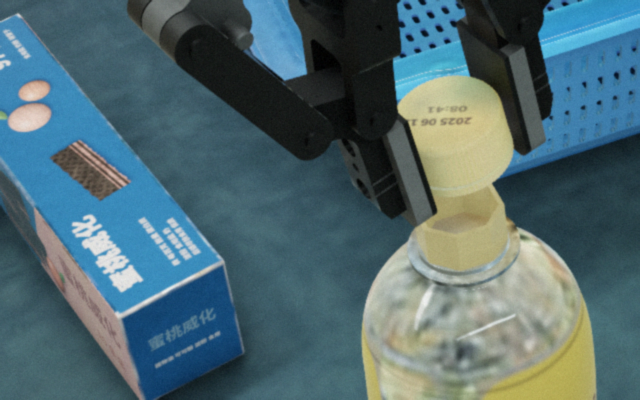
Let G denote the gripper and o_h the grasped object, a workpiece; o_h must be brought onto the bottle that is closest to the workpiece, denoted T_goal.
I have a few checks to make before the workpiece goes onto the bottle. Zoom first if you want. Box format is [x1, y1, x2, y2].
[350, 90, 590, 330]
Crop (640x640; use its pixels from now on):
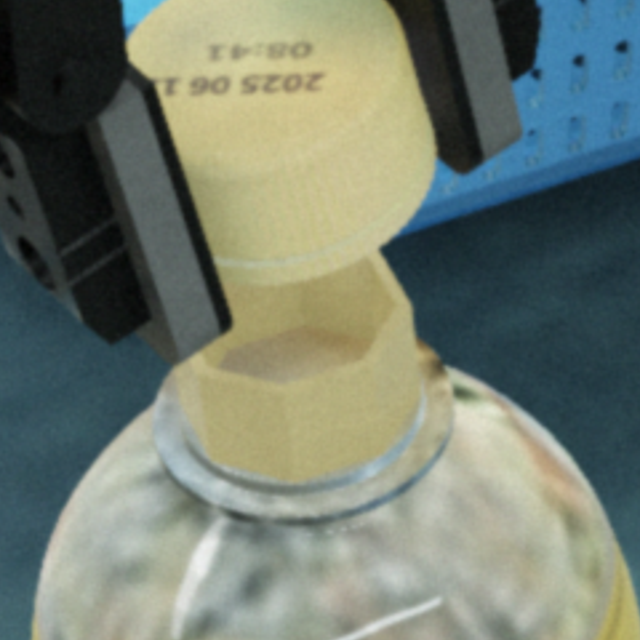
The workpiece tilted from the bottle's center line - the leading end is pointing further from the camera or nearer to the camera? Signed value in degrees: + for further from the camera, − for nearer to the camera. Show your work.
If it were straight, the workpiece would be seen about 49° from end-on
It's seen about 46° from end-on
Its tail end leans 49 - 46 = 3° nearer to the camera, so its leading end points further from the camera
So: 3
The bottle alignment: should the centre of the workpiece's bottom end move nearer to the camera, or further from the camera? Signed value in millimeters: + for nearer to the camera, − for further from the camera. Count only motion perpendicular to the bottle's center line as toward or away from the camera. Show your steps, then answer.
Leading end at (287, 175), bottle at (288, 310)
Gap along the axis ≈ 20.3 mm
Pushed straight on, it lands at (307, 321)
Its miss has a component of 14.2 px nearer to the camera
Scale that way ≈ 6.5 px/mm
Offset = 14.2 / 6.5 = 2.2 mm
So: -2.2
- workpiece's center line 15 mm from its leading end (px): (257, 71)
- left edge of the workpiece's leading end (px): (139, 207)
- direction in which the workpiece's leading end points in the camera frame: [0.25, 0.67, 0.70]
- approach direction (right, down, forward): [0.15, 0.73, 0.66]
